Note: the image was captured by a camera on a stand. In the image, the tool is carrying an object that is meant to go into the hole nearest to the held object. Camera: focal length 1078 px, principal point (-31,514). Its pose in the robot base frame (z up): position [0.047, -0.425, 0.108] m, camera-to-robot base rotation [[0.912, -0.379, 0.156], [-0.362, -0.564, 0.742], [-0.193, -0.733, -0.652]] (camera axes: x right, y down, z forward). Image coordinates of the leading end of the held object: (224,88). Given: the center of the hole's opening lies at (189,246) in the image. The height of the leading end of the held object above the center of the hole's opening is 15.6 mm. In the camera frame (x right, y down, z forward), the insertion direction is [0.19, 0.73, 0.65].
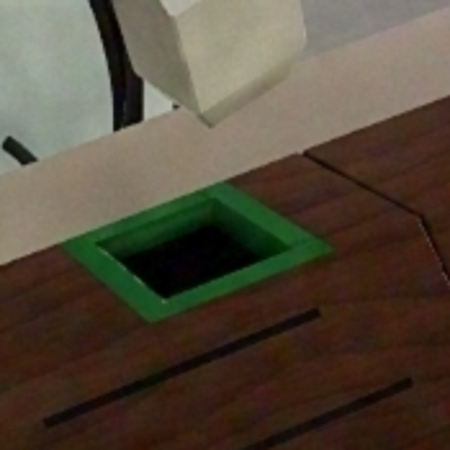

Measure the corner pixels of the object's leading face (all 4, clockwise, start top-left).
(154,98), (238,42), (299,77), (209,137)
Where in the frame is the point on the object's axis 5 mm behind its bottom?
(213,43)
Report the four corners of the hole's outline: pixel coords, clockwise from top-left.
(99,243), (212,200), (285,248), (163,296)
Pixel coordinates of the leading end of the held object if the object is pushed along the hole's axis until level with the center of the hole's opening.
(230,233)
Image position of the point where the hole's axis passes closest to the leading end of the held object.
(179,101)
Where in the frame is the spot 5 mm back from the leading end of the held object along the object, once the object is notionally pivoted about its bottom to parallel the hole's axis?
(222,35)
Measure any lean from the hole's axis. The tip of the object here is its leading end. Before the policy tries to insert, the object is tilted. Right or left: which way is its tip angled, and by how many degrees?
Right, 10 degrees
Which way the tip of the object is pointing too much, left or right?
It points too much to the right.
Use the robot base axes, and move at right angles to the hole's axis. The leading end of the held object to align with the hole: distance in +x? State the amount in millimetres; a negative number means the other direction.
-4.6
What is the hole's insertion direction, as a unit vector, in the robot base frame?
[0.00, 0.00, -1.00]
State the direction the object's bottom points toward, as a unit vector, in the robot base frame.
[0.25, 0.10, -0.96]
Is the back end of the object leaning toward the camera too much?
Yes
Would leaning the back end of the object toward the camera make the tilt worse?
Yes
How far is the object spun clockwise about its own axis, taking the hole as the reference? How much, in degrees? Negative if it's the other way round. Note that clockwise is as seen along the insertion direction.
-1
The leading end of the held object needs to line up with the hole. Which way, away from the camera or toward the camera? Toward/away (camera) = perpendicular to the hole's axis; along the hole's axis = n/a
Toward
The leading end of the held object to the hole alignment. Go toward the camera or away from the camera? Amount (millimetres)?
Toward, 1.7 mm
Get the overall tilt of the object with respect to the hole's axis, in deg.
16°
